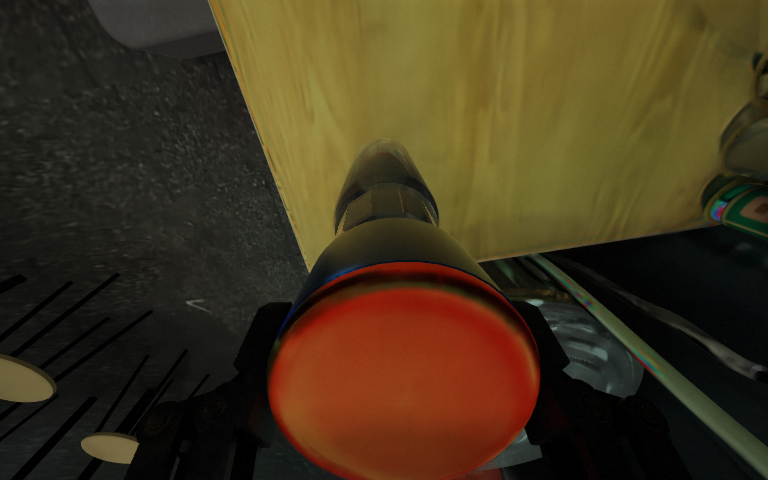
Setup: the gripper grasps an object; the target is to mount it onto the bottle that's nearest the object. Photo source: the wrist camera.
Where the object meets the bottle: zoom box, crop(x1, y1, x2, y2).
crop(240, 100, 620, 480)
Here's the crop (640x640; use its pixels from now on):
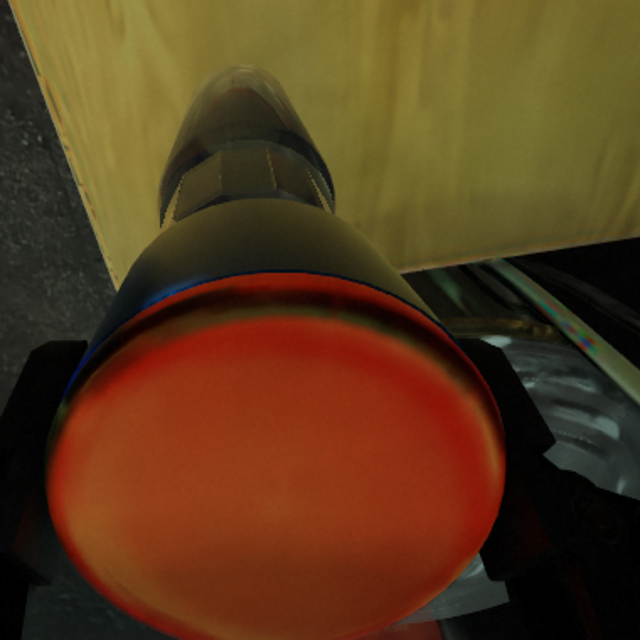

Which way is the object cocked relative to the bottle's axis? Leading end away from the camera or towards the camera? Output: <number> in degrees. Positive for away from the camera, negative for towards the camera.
12

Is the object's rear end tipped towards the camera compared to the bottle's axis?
yes

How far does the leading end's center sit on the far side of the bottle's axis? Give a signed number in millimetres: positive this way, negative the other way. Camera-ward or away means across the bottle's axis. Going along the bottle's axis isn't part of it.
-4.5

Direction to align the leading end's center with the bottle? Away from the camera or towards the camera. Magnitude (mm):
4.5 mm away

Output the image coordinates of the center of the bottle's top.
[251, 276]

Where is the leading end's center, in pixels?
[259, 336]

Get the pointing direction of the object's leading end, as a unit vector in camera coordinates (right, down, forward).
[-0.02, -0.30, 0.95]

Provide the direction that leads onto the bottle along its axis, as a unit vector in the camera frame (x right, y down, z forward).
[-0.03, -0.50, 0.87]

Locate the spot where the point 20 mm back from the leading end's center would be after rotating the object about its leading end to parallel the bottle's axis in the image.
[266, 415]

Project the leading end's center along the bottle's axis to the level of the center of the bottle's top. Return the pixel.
[253, 263]

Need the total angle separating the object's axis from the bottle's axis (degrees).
12
